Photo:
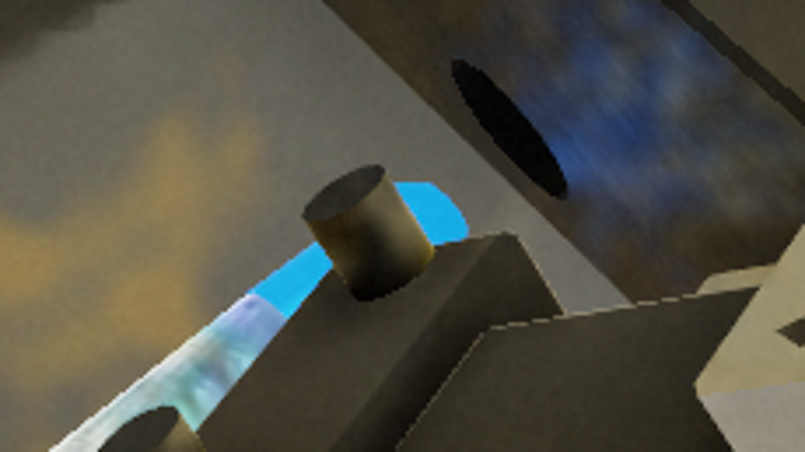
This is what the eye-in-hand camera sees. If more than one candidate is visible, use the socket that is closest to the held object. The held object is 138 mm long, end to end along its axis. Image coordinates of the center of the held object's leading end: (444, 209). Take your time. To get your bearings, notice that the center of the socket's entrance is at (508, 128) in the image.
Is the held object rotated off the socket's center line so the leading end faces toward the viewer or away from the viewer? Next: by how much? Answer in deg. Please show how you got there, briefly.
If it were straight, the held object would be seen about 80° from end-on
It's seen about 72° from end-on
Its back end leans 80 - 72 = 8° toward the viewer, so its leading end points away from the viewer
Answer: Away, 8°
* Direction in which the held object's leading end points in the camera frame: [0.78, -0.61, 0.14]
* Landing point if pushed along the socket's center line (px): (517, 151)
